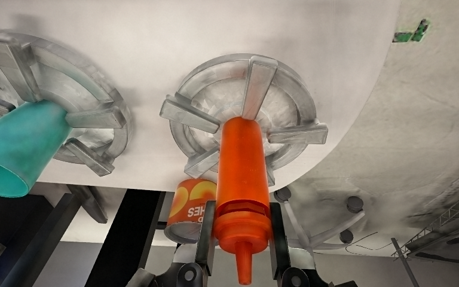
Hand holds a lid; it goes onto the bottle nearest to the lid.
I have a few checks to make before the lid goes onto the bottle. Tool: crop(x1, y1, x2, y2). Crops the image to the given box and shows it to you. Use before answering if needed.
crop(190, 177, 300, 287)
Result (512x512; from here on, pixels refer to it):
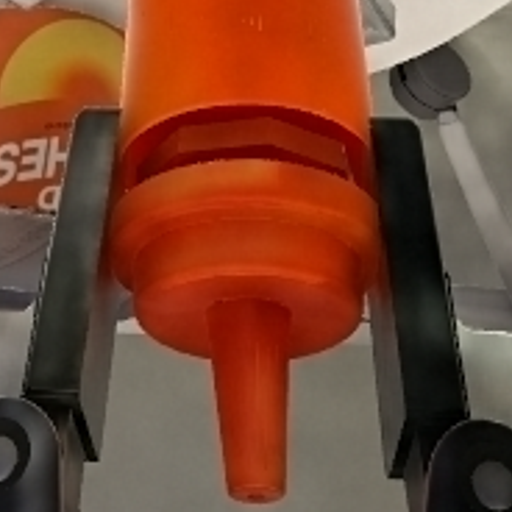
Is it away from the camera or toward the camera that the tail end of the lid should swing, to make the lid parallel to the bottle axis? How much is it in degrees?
toward, 1°
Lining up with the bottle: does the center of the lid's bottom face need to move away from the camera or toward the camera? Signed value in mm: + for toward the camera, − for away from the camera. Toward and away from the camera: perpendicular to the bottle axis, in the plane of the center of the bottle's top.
0.3
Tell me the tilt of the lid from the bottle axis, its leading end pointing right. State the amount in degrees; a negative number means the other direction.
0
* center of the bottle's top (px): [247, 201]
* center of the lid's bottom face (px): [246, 225]
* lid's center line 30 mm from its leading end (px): [247, 493]
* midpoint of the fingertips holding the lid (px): [247, 149]
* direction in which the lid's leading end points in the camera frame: [0.04, -0.69, 0.72]
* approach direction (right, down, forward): [0.04, -0.69, 0.73]
